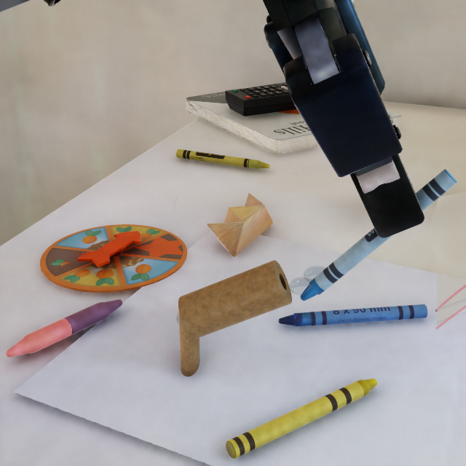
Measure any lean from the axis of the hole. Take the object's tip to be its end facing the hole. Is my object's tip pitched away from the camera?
Yes.
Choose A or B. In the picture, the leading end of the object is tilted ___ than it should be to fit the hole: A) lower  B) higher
A
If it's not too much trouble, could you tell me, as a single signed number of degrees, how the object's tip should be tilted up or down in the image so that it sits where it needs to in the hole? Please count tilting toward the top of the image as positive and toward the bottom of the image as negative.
+18°
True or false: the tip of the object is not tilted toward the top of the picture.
True
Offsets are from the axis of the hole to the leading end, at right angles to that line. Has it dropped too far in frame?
Yes
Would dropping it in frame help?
No
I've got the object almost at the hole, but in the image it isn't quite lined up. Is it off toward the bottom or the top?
bottom
